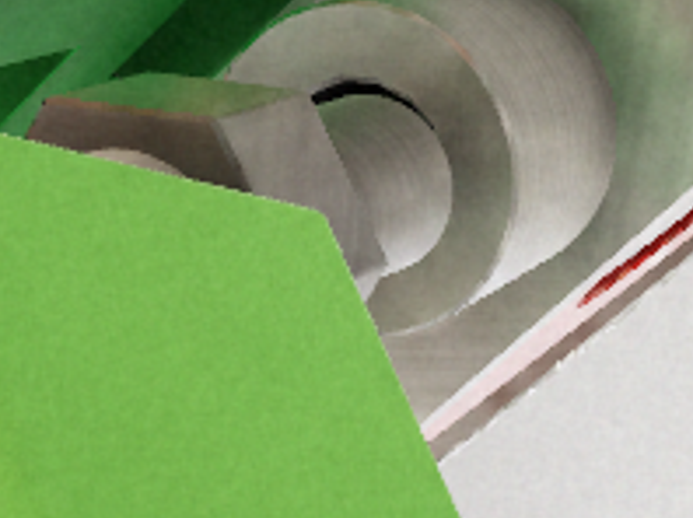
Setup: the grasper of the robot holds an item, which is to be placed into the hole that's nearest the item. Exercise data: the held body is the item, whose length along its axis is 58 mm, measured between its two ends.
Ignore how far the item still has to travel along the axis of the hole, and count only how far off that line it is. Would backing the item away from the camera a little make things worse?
No
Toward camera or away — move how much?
3.5 mm away from the camera.
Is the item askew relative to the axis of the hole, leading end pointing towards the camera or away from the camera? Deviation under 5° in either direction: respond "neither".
neither
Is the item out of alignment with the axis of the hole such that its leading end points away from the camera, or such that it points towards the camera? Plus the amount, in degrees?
towards, 2.6°
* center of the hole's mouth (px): (358, 170)
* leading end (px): (374, 181)
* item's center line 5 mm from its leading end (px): (331, 198)
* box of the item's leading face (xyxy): [295, 92, 455, 269]
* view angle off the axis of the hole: 27.2°
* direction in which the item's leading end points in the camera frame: [0.37, -0.18, 0.91]
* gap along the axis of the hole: 5.4 mm
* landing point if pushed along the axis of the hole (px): (414, 166)
